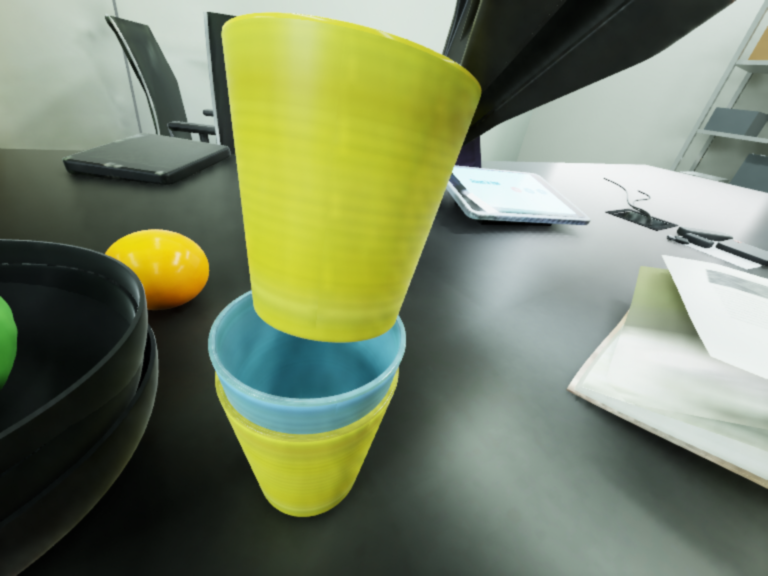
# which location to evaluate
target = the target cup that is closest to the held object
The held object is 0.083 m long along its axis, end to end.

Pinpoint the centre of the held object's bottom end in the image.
(327, 310)
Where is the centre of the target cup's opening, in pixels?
(313, 326)
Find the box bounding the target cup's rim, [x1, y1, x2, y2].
[214, 280, 400, 397]
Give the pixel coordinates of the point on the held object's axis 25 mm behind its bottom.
(335, 249)
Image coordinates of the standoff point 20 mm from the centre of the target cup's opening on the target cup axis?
(314, 285)
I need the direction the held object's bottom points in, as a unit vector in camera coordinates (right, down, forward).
[-0.18, 0.93, 0.32]
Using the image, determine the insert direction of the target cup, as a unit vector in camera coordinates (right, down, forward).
[-0.13, 0.84, 0.52]
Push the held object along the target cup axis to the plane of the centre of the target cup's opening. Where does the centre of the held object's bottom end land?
(326, 328)
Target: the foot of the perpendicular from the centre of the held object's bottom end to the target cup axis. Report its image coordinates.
(314, 307)
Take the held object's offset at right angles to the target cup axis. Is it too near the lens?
Yes
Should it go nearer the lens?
No
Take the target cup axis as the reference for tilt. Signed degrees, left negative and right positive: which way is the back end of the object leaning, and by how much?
+4.7°
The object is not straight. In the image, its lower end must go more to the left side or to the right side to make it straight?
right
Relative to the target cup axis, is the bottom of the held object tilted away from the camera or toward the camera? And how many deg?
toward, 11.9 deg
